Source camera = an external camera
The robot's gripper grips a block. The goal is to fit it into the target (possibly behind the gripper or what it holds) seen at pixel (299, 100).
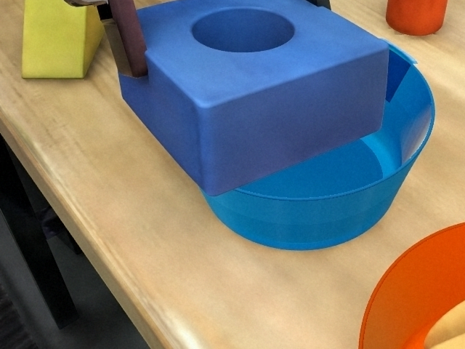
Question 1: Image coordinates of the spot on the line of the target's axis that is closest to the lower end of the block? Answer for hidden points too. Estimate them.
(299, 72)
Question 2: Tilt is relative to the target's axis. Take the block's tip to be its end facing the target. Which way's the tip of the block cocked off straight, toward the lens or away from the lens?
Toward
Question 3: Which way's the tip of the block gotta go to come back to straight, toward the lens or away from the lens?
Away
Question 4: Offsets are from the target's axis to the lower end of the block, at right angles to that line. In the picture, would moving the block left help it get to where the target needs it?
No
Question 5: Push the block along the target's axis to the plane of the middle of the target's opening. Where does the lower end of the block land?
(250, 142)
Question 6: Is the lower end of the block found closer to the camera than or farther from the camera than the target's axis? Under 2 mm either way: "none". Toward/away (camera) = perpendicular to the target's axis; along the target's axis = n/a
Closer
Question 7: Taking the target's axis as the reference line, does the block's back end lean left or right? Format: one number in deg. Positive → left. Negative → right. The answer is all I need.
-1
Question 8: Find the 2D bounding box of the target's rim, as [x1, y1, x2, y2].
[168, 29, 429, 197]
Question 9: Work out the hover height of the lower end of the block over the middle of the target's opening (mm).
15.7
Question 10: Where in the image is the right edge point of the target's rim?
(429, 97)
